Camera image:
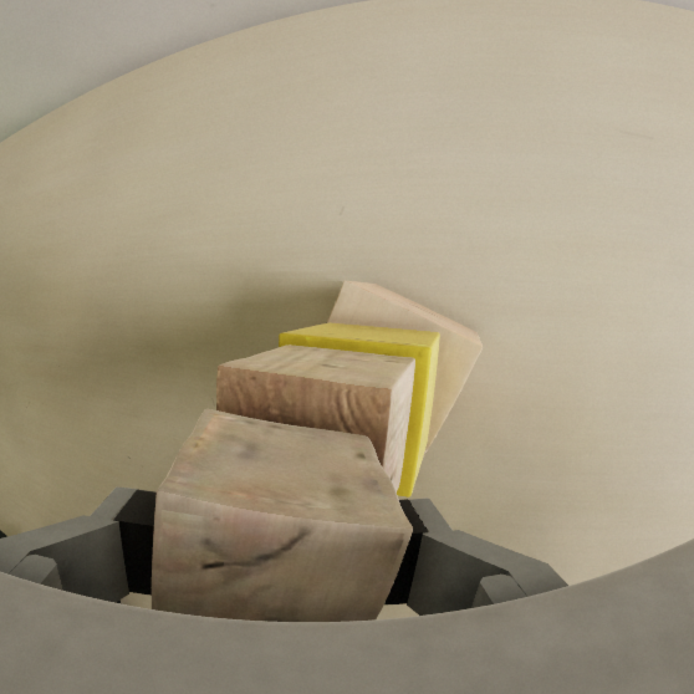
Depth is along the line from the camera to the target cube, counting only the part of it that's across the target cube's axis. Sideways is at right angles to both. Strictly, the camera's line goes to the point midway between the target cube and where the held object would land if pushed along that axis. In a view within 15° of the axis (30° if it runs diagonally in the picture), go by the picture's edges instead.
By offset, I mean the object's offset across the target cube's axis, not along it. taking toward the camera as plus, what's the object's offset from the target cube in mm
-2.8 mm

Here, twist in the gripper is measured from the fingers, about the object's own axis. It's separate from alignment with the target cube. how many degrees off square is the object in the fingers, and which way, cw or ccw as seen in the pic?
8° cw

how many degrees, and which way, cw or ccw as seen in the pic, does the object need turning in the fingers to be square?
8° ccw

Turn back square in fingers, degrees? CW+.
-8°

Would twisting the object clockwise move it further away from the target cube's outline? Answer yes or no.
Yes

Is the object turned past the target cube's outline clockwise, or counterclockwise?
clockwise

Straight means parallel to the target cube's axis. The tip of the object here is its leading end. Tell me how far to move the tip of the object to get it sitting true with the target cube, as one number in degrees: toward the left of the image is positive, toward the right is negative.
-20°

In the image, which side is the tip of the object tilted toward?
Left

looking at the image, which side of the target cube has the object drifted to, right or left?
right
